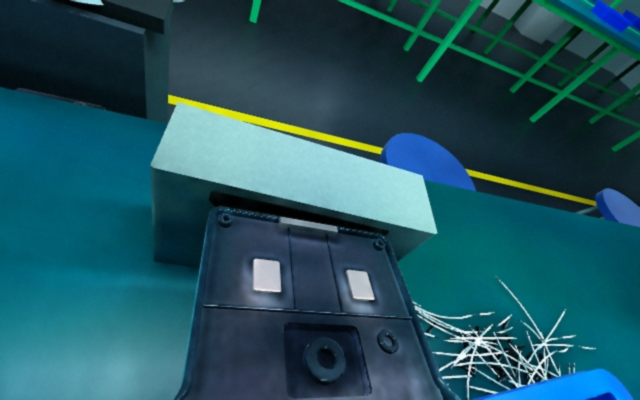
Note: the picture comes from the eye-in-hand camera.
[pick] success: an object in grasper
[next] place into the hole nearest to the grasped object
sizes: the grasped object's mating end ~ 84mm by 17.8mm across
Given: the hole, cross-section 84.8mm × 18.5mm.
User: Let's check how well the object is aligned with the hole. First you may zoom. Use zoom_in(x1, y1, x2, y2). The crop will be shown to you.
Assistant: zoom_in(90, 40, 450, 400)
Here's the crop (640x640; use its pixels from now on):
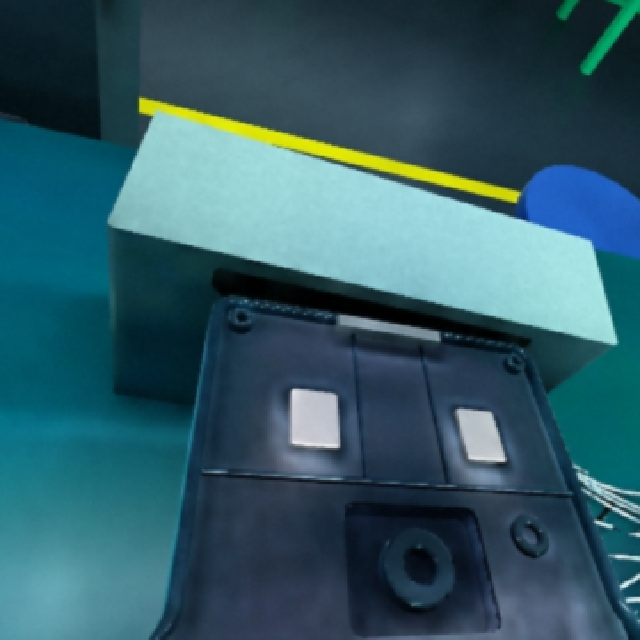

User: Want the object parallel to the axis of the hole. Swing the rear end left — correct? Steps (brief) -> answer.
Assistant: Leading end at (377, 341)
50 mm back along its center line: (403, 534)
If it were straight, that would be at (369, 550)
The difference has a component of 32.0 px right
At about 4.96 px/mm, that's 32.0 / 4.96 = 6.5 mm
Its rear end leans asin(6.5 / 50) = 7° that way, so its leading end points left
Answer: Yes

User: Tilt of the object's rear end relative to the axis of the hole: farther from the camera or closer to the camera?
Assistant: Closer

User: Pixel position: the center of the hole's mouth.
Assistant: (377, 324)

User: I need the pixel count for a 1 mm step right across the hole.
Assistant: 3.8

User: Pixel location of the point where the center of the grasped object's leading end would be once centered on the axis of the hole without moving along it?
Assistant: (376, 338)

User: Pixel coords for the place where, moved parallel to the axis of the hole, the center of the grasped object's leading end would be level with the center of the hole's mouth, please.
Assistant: (378, 327)
